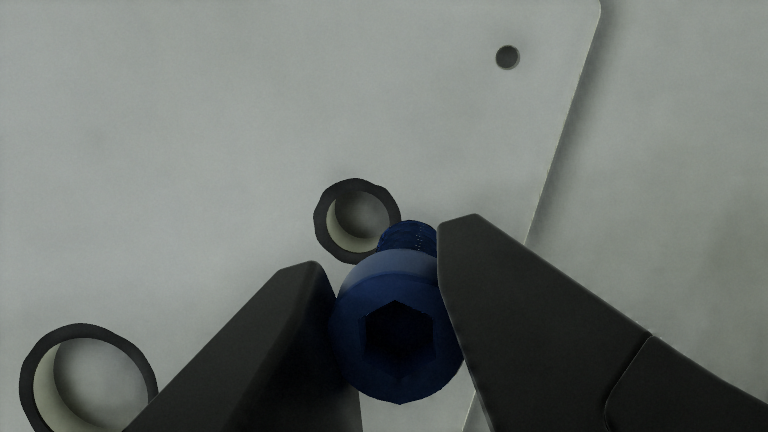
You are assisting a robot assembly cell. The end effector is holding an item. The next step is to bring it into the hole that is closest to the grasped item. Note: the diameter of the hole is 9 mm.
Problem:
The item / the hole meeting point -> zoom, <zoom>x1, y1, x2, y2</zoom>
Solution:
<zoom>270, 90, 570, 390</zoom>
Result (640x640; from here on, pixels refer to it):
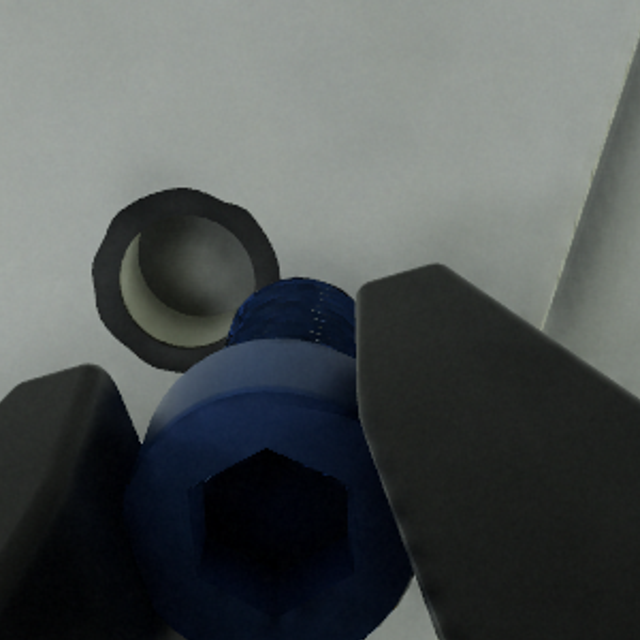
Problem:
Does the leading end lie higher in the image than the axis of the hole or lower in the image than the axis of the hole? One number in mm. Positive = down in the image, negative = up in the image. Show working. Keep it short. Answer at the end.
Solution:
Leading end at (300, 345), hole at (186, 282)
Gap along the axis ≈ 20.9 mm
Pushed straight in, it lands at (317, 269)
Its miss has a component of 15.8 px up in the image
Scale that way ≈ 14.76 px/mm
Offset = 15.8 / 14.76 = 1.1 mm
Final answer: -1.1
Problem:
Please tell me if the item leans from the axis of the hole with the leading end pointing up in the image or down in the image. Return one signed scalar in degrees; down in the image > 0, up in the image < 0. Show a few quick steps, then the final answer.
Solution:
Leading end at (300, 345)
20 mm back along its center line: (280, 467)
If it were straight, that would be at (276, 450)
The difference has a component of 17.1 px down in the image
At about 20.93 px/mm, that's 17.1 / 20.93 = 0.8 mm
Its tail end leans asin(0.8 / 20) = 2° that way, so its leading end points up in the image
Final answer: -2
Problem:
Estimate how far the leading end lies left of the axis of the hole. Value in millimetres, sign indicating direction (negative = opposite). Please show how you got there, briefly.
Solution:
Leading end at (300, 345), hole at (186, 282)
Gap along the axis ≈ 20.9 mm
Pushed straight in, it lands at (317, 269)
Its miss has a component of 130.6 px right
Scale that way ≈ 15.04 px/mm
Offset = 130.6 / 15.04 = 8.7 mm
Final answer: -8.7
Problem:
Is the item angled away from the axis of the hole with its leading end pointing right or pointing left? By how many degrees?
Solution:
1° left
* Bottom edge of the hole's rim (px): (187, 350)
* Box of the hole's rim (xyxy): [118, 214, 254, 349]
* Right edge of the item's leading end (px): (374, 346)
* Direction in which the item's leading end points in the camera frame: [0.07, -0.24, 0.97]
